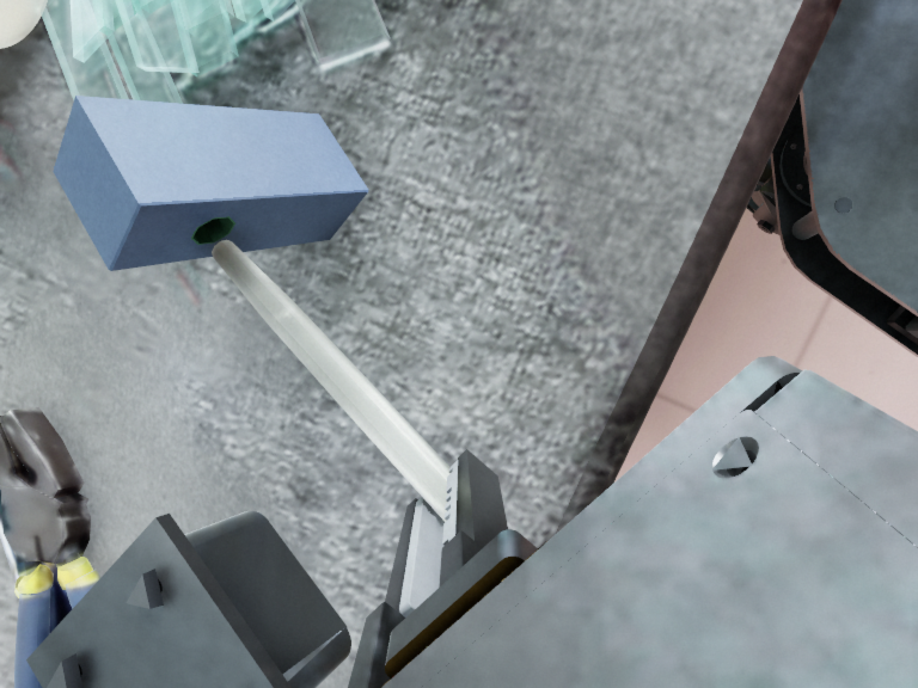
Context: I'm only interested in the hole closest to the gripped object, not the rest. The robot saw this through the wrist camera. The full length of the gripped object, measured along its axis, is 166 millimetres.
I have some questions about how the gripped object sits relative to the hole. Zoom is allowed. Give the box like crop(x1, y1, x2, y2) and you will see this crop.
crop(150, 170, 290, 310)
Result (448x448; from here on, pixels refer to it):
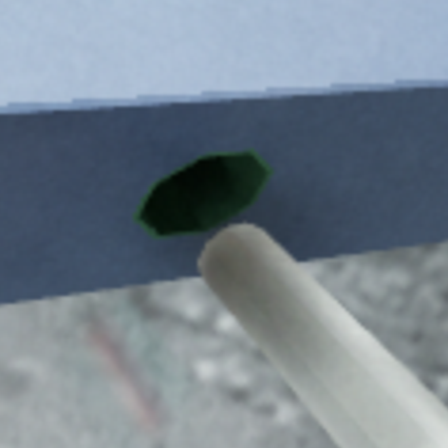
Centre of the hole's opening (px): (204, 194)
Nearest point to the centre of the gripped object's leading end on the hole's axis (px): (210, 204)
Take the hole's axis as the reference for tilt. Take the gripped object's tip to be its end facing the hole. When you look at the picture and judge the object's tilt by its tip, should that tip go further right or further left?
The tip should go further right.
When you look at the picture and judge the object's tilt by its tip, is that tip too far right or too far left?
The tip is too far left.
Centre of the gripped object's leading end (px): (226, 247)
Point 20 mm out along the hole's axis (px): (316, 380)
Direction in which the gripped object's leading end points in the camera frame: [-0.69, -0.71, 0.14]
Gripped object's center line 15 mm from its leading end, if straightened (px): (306, 380)
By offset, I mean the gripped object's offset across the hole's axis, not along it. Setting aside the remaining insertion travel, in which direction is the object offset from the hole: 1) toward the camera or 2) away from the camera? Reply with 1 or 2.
2
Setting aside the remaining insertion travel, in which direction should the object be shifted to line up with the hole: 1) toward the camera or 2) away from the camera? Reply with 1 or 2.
1
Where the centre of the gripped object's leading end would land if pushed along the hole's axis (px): (220, 237)
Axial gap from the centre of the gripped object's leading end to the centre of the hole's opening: 1 mm
